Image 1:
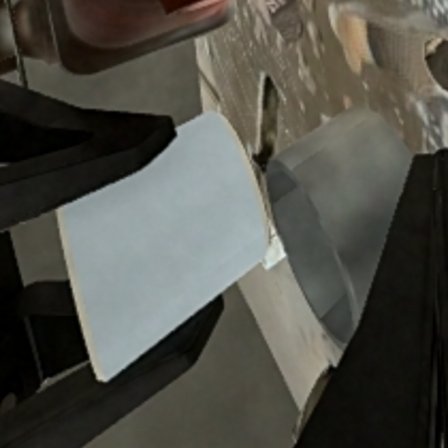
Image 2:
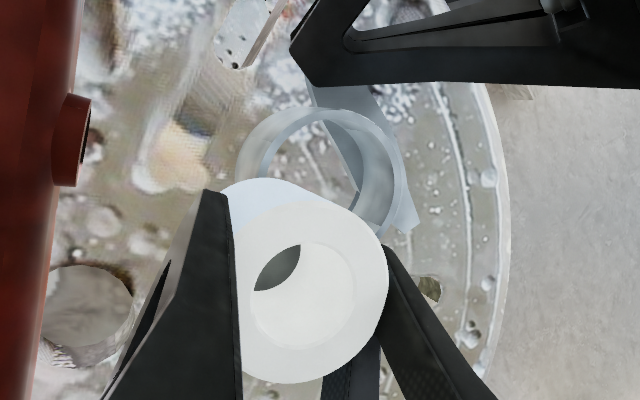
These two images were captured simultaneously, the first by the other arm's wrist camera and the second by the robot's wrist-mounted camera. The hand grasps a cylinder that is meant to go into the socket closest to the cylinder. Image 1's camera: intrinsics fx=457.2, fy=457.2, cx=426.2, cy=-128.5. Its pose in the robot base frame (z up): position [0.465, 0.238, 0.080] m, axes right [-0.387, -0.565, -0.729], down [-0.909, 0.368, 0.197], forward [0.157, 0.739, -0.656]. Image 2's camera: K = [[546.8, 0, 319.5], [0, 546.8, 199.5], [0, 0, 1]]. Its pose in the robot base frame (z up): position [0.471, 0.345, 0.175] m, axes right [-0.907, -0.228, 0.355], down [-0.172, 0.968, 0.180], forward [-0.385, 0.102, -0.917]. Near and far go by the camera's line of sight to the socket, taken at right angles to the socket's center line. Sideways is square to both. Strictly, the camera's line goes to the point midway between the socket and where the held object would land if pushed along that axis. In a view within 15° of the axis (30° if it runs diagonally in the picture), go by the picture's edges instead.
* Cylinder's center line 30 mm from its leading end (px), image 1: [89, 273]
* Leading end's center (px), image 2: [260, 250]

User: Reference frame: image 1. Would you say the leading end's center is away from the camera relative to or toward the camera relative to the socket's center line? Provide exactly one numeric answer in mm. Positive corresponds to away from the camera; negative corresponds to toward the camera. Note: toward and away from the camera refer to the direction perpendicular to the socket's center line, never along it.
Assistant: 11.0

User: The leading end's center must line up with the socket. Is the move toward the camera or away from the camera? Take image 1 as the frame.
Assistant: Toward
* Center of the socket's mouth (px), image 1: [306, 250]
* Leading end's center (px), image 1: [240, 177]
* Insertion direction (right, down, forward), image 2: [-0.35, -0.18, 0.92]

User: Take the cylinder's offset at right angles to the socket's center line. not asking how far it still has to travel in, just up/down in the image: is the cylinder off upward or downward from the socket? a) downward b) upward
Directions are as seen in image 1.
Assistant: b
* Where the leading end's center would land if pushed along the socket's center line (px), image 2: [255, 245]
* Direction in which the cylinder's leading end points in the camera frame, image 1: [0.73, -0.19, 0.66]
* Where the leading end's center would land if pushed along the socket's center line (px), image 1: [258, 165]
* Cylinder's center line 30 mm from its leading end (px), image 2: [301, 292]
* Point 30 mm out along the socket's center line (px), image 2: [388, 214]
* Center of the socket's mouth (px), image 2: [332, 189]
